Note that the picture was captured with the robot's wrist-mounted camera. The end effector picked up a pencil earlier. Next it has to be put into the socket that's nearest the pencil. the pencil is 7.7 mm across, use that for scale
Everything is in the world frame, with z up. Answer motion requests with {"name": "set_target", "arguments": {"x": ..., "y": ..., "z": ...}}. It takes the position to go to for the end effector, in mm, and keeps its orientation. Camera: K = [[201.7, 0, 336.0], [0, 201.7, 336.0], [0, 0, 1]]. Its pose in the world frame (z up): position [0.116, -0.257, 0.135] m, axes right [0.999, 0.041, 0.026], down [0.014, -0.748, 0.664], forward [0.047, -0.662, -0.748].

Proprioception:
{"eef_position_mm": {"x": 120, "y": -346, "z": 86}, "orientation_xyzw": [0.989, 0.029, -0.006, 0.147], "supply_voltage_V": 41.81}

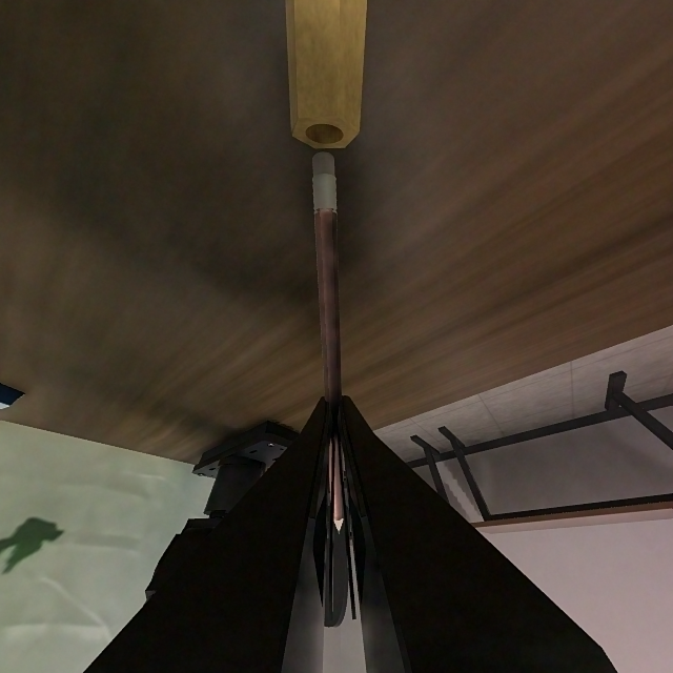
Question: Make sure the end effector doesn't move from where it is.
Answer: {"name": "set_target", "arguments": {"x": 120, "y": -346, "z": 86}}
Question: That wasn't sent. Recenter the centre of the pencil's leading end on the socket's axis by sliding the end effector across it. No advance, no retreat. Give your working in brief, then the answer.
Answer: Now at {"x": 120, "y": -346, "z": 86}
Move by {"x": 0, "y": 1, "z": 3}
x: 120 + 0 = 120
y: -346 + 1 = -345
z: 86 + 3 = 89
Answer: {"name": "set_target", "arguments": {"x": 120, "y": -345, "z": 89}}
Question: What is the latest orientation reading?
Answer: [0.989, 0.029, -0.006, 0.147]
